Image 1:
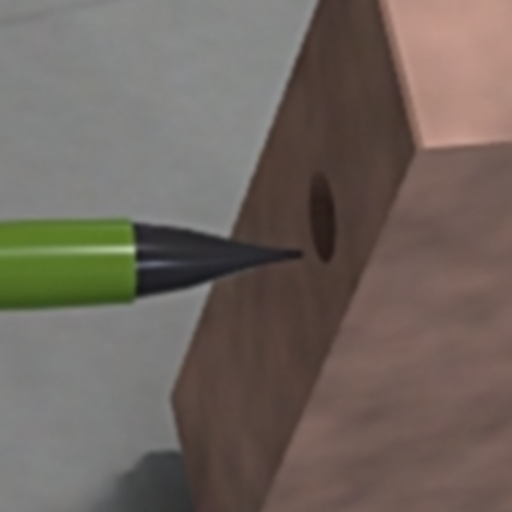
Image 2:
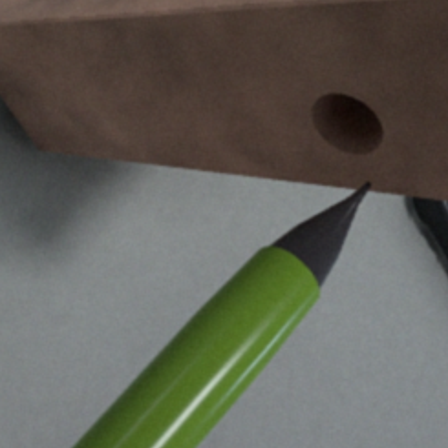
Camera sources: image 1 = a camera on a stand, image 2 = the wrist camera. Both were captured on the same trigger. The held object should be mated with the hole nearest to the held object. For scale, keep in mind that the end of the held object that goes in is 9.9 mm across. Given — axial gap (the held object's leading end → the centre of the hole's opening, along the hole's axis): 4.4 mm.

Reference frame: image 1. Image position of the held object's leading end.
(302,254)
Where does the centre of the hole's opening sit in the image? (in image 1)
(322,217)
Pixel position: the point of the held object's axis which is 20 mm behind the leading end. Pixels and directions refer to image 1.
(122,261)
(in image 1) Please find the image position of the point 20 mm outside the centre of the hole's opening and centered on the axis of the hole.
(149,231)
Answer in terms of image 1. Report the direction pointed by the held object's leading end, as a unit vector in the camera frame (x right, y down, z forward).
[1.00, -0.04, 0.09]
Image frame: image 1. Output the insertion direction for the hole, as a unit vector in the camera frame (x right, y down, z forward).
[0.97, -0.07, 0.21]
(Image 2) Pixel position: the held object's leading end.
(368,184)
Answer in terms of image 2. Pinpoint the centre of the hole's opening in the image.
(346,124)
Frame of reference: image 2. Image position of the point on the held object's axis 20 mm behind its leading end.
(282,281)
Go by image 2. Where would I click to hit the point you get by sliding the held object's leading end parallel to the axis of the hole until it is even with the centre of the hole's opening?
(382,162)
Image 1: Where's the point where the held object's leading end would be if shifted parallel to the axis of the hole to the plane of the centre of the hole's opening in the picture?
(340,250)
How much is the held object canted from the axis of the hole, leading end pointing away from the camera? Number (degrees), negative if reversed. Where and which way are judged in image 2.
1.3
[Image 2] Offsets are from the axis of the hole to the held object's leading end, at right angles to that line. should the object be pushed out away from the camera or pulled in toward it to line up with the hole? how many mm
pulled in toward the camera, 3 mm
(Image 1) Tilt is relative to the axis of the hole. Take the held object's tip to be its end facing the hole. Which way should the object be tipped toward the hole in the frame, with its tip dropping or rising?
rising
